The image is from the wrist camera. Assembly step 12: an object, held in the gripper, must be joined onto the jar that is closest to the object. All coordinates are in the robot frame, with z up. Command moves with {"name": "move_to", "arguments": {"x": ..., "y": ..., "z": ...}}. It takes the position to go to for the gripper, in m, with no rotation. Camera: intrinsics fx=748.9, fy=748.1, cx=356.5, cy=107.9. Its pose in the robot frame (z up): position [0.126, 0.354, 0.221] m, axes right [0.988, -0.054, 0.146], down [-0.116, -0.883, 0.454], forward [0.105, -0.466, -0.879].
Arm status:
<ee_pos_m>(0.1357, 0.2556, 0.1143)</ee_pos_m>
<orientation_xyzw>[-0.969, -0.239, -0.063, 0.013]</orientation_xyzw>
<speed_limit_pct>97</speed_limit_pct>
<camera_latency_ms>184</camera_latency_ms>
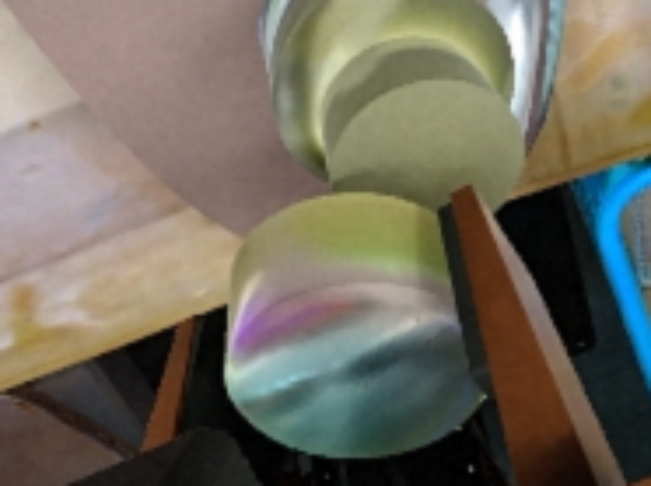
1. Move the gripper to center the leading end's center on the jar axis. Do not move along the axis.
{"name": "move_to", "arguments": {"x": 0.1527, "y": 0.2756, "z": 0.1143}}
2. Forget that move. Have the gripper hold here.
{"name": "move_to", "arguments": {"x": 0.1357, "y": 0.2556, "z": 0.1143}}
